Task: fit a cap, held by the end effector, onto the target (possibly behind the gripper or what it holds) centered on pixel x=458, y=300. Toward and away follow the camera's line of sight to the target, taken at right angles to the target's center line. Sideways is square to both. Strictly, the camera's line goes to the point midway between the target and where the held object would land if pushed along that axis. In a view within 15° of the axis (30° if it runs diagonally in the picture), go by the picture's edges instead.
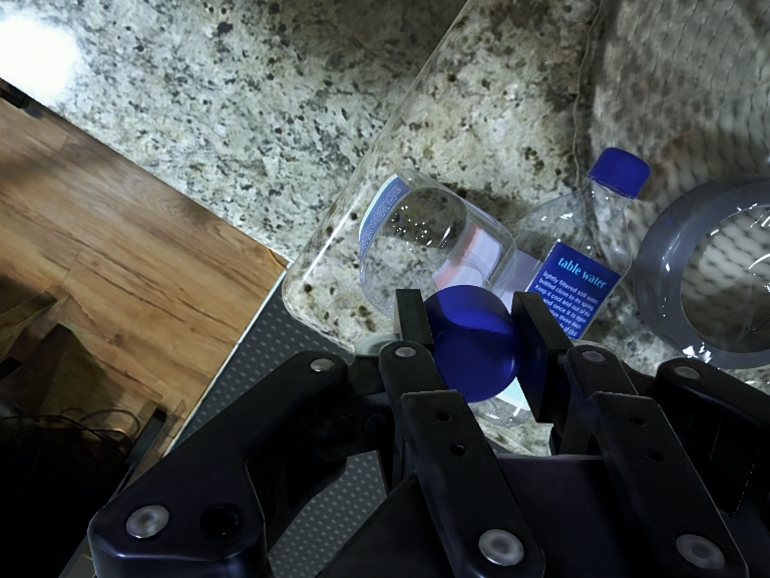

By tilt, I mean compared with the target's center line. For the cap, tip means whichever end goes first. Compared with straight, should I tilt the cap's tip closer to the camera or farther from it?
Farther from the camera.
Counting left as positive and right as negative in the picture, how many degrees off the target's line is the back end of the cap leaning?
5°
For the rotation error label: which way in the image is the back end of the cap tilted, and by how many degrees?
Left, 5°
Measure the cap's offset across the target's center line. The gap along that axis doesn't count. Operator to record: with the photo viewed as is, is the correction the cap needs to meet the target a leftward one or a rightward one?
Rightward
